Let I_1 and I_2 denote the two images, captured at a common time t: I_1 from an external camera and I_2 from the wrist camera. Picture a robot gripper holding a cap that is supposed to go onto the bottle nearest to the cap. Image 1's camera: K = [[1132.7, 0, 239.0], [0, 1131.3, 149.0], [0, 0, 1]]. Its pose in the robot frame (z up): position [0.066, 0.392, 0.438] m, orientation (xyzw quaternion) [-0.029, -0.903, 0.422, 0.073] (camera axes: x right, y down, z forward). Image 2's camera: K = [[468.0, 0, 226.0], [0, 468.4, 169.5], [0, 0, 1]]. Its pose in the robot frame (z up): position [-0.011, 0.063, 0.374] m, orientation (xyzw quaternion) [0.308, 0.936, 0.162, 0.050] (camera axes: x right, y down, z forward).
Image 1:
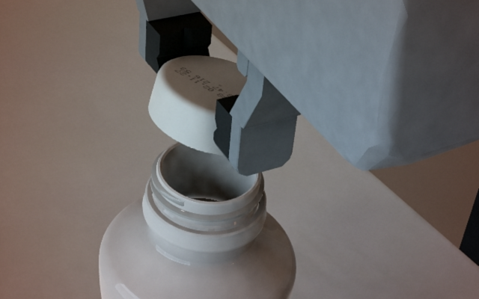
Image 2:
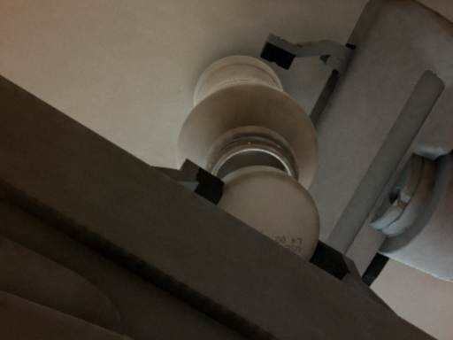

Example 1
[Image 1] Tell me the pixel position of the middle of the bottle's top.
(209, 168)
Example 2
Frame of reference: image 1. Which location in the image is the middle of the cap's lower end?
(210, 121)
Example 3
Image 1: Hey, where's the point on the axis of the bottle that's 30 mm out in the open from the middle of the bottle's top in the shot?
(218, 93)
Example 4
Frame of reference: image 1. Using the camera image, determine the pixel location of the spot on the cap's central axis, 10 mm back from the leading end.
(219, 93)
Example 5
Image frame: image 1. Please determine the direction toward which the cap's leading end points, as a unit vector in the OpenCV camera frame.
[-0.26, 0.83, 0.49]
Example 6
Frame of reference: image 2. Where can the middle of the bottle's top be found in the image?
(252, 187)
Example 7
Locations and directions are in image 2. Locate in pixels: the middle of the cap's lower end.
(257, 220)
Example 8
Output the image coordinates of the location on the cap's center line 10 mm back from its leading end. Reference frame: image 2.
(261, 227)
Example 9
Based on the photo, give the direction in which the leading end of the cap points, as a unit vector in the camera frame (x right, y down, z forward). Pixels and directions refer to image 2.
[-0.06, -0.13, 0.99]
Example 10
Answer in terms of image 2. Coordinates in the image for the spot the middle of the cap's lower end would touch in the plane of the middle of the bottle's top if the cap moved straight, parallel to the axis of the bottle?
(253, 196)
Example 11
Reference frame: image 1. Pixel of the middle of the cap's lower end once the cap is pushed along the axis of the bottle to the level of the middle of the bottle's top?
(204, 175)
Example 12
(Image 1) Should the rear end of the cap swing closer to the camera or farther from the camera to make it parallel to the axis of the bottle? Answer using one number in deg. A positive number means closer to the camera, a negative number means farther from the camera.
9
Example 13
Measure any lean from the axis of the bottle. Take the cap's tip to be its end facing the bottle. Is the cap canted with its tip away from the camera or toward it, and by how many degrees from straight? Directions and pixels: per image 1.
Tip toward the camera, 9°
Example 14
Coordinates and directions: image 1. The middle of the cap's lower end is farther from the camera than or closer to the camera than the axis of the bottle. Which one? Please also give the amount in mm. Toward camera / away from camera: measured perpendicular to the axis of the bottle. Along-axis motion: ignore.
3.7 mm closer
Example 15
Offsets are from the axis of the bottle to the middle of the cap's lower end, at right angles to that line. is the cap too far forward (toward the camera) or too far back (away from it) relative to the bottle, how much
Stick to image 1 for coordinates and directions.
too far forward, 3.7 mm
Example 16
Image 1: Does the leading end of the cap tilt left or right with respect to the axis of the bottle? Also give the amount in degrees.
8° left
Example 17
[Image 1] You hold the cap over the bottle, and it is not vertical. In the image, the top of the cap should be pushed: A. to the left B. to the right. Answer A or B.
A
